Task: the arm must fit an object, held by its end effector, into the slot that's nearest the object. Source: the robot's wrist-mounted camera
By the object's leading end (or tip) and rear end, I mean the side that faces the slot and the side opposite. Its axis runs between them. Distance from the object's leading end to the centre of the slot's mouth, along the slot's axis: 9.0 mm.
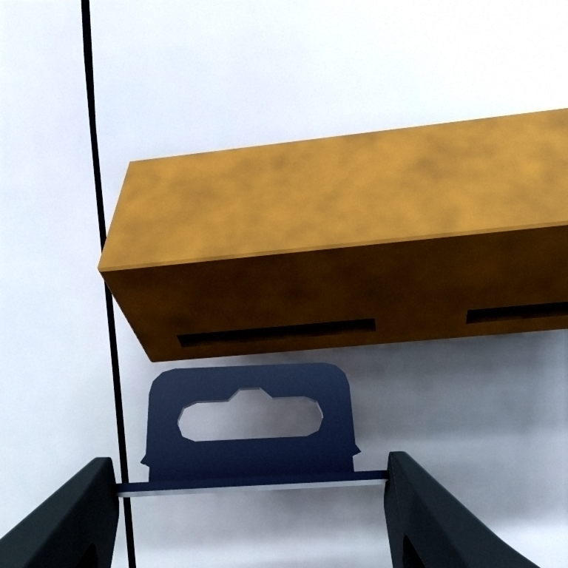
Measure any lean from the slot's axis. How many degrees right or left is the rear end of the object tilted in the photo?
4° right.
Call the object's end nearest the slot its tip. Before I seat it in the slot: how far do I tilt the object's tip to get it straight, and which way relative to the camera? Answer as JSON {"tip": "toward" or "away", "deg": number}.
{"tip": "away", "deg": 16}
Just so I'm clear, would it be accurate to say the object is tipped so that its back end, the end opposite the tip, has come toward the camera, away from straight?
No
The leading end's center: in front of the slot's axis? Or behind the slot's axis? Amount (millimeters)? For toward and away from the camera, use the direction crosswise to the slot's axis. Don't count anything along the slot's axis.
0 mm
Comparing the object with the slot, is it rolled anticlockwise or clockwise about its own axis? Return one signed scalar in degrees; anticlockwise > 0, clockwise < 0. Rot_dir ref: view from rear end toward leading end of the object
-9
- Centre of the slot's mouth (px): (275, 333)
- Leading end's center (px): (249, 366)
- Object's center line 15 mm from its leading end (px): (251, 439)
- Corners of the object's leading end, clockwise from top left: (158, 369), (339, 361), (338, 364), (159, 371)
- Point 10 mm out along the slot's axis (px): (274, 371)
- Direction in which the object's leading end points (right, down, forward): [-0.05, -0.90, 0.43]
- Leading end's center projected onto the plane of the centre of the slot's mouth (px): (251, 332)
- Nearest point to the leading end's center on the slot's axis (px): (274, 367)
